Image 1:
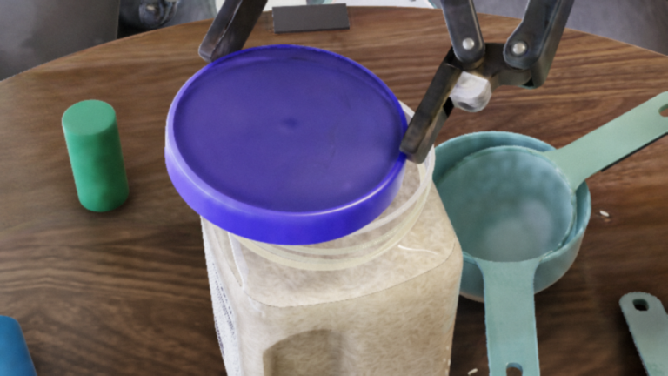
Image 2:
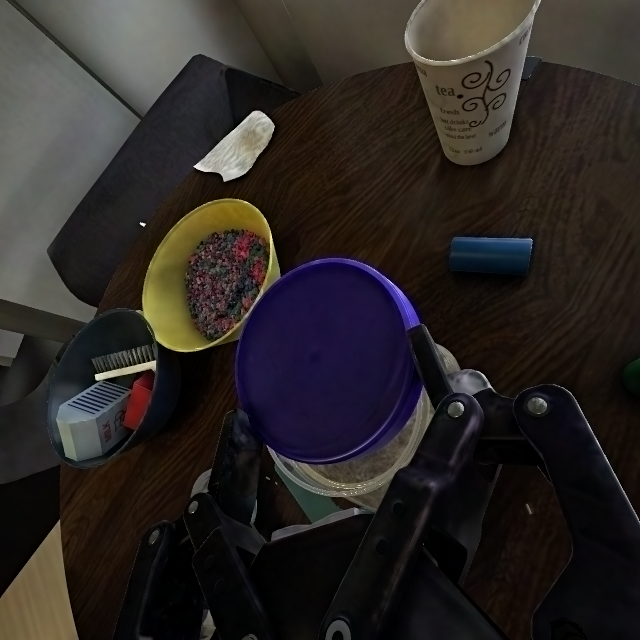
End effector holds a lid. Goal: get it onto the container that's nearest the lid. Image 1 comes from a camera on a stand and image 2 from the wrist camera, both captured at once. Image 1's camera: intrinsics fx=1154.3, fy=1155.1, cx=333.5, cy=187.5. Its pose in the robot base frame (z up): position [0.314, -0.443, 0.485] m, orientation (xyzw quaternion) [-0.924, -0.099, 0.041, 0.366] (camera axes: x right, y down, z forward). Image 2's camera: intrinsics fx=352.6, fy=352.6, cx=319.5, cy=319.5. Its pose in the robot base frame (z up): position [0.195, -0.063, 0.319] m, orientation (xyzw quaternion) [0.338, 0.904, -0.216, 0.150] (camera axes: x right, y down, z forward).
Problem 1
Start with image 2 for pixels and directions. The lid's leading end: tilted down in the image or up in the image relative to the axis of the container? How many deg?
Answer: 4° up

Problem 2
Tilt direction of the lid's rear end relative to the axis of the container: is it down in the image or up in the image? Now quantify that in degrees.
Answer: 4° down

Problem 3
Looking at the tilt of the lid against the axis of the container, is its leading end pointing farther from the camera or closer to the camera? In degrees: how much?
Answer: 4° closer

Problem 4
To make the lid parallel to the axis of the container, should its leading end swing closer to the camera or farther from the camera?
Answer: farther
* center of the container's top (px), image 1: [325, 152]
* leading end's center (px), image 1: [286, 152]
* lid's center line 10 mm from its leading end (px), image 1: [287, 134]
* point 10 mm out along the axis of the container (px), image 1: [325, 134]
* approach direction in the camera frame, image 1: [0.00, 0.69, 0.73]
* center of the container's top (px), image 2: [332, 398]
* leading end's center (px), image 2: [329, 358]
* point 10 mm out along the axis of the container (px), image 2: [324, 396]
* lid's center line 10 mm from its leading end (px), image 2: [319, 355]
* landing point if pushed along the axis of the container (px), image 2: [336, 362]
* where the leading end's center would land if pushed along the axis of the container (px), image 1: [287, 169]
